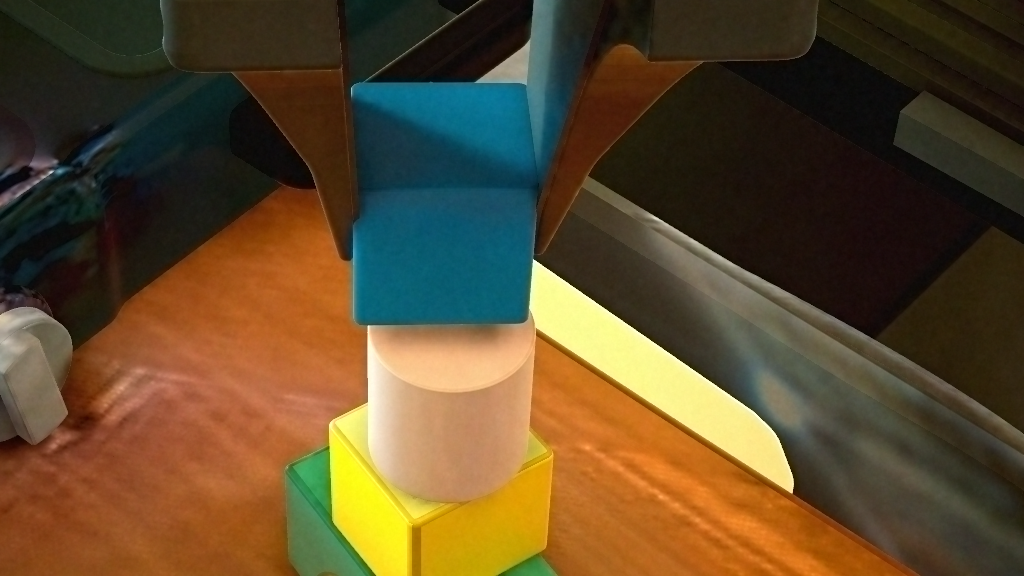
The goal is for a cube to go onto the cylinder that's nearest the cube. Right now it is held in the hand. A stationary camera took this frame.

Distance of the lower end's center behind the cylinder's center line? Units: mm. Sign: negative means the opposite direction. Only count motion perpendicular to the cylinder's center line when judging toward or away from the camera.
8
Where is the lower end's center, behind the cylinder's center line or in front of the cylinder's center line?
Behind
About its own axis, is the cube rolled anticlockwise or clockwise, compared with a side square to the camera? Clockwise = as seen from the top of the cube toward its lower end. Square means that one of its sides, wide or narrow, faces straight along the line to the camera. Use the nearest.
Anticlockwise
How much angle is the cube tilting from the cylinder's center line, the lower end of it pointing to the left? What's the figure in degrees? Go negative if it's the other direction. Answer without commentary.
0
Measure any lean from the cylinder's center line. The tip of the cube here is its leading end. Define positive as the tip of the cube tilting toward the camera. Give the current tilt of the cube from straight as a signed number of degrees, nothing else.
5
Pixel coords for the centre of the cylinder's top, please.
(451,327)
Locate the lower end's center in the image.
(438,269)
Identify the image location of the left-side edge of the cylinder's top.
(367,325)
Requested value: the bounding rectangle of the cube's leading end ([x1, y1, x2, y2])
[352, 214, 529, 327]
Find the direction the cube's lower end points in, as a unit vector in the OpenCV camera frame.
[-0.04, 0.75, 0.65]
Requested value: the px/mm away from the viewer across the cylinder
4.3
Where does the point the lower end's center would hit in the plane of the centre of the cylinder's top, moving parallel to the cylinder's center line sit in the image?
(437,291)
